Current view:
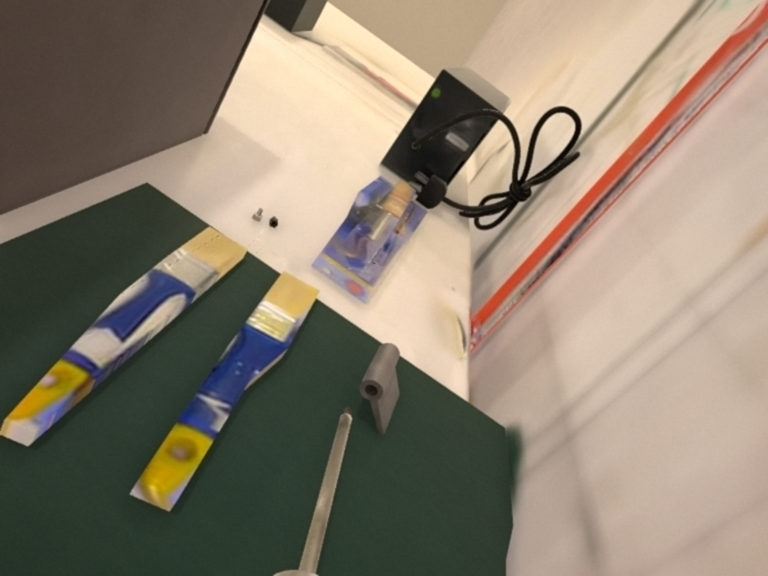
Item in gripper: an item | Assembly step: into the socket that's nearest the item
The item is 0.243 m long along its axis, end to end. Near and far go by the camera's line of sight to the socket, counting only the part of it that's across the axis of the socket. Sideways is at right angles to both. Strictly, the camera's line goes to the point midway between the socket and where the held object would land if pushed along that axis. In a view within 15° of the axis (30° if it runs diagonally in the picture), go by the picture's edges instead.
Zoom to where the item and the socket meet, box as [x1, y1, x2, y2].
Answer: [310, 350, 410, 450]
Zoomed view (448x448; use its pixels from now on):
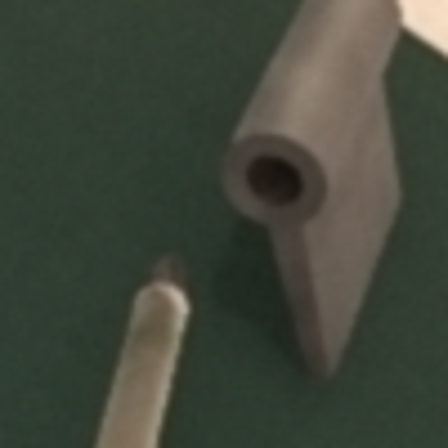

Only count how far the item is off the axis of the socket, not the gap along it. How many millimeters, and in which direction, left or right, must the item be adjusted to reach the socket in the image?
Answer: 6.9 mm, right

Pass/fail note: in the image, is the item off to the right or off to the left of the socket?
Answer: Off to the left

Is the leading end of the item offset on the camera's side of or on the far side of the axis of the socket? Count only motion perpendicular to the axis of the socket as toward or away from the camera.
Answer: far side

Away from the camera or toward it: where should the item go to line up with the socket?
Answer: Toward it

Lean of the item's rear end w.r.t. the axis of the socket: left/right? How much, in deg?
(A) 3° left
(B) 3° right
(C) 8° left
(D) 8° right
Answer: D

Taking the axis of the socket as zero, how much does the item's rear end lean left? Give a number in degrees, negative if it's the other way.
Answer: -8

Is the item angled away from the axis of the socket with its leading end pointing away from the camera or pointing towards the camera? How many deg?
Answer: away, 8°

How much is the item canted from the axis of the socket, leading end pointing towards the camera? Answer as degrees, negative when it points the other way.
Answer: -8
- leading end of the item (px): (173, 260)
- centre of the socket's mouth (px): (274, 180)
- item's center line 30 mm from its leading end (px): (138, 407)
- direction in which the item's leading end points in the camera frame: [0.06, -0.33, 0.94]
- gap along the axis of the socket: 0.0176 m
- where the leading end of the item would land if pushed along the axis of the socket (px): (214, 179)
